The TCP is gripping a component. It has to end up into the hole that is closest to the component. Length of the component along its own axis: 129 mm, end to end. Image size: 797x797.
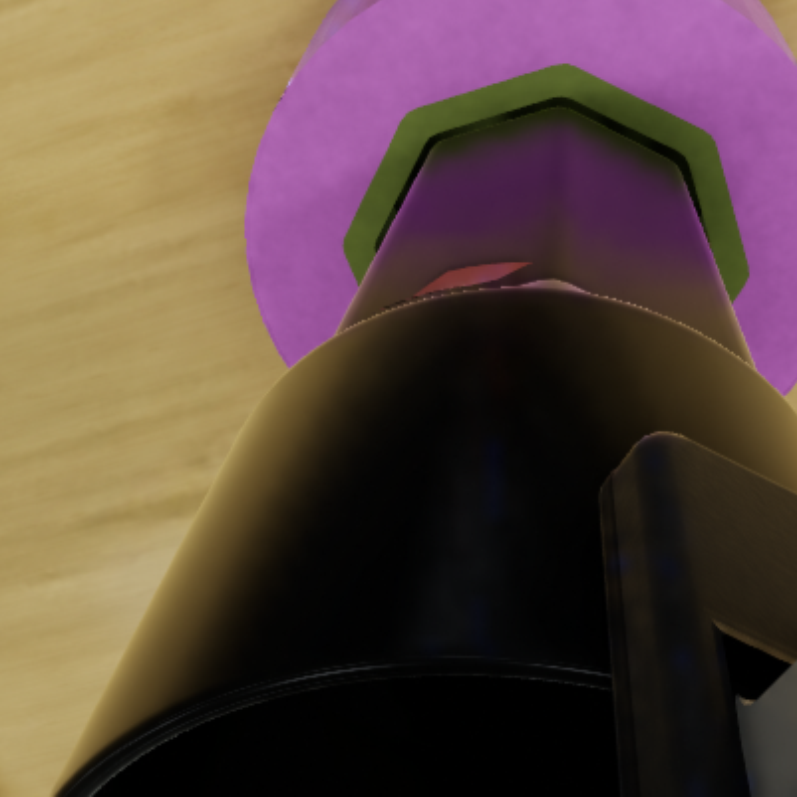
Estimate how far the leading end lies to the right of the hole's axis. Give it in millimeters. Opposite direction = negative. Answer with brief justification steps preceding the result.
Leading end at (545, 258), hole at (546, 260)
Gap along the axis ≈ 4.6 mm
Pushed straight in, it lands at (545, 245)
Its miss has a component of 0.3 px to the left
Scale that way ≈ 5.9 px/mm
Offset = 0.3 / 5.9 = 0.1 mm
Answer: -0.1
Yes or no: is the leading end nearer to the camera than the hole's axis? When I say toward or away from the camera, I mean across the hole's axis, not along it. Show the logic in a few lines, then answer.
Leading end at (545, 258), hole at (546, 260)
Gap along the axis ≈ 4.6 mm
Pushed straight in, it lands at (545, 245)
Its miss has a component of 14.6 px nearer to the camera
Scale that way ≈ 5.27 px/mm
Offset = 14.6 / 5.27 = 2.8 mm
Answer: yes
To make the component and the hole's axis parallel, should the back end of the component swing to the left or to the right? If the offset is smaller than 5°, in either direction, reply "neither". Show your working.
Leading end at (545, 258)
50 mm back along its center line: (534, 430)
If it were straight, that would be at (547, 431)
The difference has a component of 13.3 px to the left
At about 7.63 px/mm, that's 13.3 / 7.63 = 1.7 mm
Its back end leans asin(1.7 / 50) = 2° that way, so its leading end points to the right
Answer: neither
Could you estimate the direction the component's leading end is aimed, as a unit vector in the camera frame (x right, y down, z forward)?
[0.07, -0.49, 0.87]
